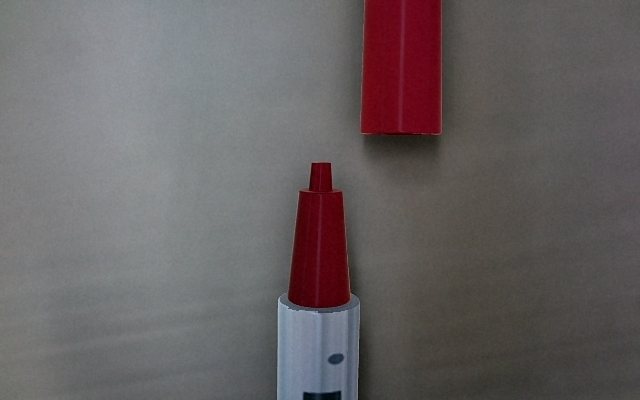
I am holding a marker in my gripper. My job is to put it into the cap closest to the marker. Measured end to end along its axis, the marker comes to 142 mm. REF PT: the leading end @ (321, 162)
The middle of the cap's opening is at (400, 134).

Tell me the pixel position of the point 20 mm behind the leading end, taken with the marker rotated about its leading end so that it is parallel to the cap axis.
(320, 271)

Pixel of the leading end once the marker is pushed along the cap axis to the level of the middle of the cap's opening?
(321, 131)

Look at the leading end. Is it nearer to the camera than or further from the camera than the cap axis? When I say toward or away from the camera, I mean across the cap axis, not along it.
nearer

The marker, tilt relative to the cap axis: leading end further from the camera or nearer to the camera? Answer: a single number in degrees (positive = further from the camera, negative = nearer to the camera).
-3

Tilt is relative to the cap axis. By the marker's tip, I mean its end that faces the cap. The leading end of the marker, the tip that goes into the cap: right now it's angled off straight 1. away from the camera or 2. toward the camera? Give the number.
2

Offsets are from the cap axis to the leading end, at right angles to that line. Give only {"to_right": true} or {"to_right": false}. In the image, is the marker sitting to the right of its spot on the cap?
{"to_right": false}
